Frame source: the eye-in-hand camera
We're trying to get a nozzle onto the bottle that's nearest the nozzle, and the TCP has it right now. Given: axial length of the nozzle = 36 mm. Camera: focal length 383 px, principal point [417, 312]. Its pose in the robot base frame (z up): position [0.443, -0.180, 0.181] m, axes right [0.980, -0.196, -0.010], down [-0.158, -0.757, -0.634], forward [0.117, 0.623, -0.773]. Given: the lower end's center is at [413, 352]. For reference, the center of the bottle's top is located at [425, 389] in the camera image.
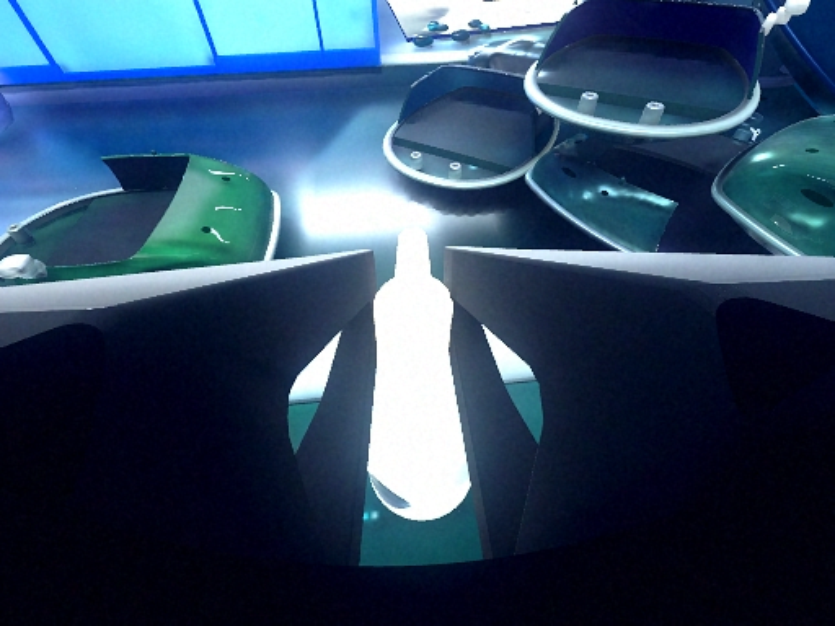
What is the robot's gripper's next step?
Move the nozzle 3.0 mm to the right and 3.9 mm further from the camera. Then slide it straight on.
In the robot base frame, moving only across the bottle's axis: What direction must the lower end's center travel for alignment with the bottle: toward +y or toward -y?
+y
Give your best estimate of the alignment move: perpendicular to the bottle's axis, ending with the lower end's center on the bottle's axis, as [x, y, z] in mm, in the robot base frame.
[3.7, 3.3, 0.0]
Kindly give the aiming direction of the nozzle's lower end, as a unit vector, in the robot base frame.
[0.01, -0.02, -1.00]
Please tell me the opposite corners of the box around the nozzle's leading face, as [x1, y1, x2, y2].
[378, 325, 449, 384]
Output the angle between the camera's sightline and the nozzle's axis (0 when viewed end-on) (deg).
34 deg
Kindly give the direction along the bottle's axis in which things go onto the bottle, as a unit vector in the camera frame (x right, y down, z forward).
[0.01, 0.63, 0.77]
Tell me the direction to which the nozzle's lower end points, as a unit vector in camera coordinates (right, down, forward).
[0.02, 0.64, 0.76]
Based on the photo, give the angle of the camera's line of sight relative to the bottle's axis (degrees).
28 deg
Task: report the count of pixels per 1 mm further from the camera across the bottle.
3.0
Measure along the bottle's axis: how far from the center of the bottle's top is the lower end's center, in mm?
25.5 mm
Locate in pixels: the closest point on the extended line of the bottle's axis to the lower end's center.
[425, 339]
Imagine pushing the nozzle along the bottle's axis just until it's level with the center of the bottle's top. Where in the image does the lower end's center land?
[415, 401]
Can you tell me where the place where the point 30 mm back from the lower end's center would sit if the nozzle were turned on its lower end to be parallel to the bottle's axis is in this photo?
[410, 260]
